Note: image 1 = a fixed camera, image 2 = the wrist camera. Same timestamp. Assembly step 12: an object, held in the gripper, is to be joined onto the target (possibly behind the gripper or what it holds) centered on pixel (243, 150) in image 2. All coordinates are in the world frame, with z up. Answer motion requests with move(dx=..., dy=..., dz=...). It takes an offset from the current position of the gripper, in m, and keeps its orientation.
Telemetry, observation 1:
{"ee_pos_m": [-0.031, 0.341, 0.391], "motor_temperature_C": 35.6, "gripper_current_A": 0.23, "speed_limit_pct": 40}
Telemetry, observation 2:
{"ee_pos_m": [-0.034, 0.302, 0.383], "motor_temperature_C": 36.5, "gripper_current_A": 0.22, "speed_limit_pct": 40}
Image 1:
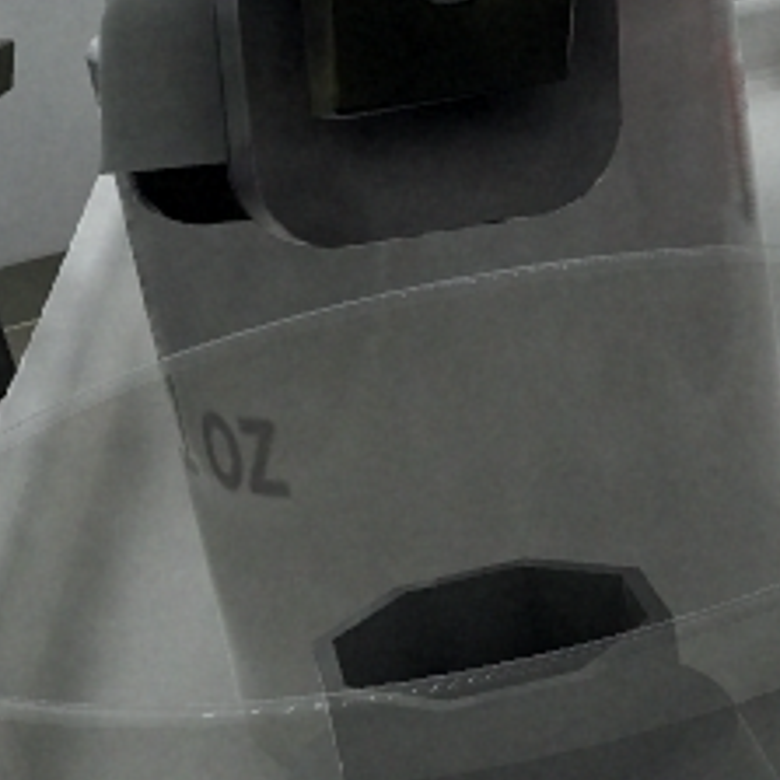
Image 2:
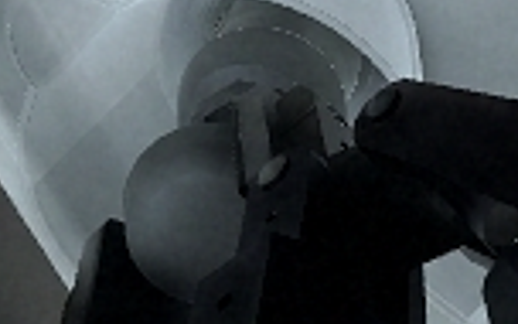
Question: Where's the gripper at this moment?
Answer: [-0.034, 0.302, 0.383]
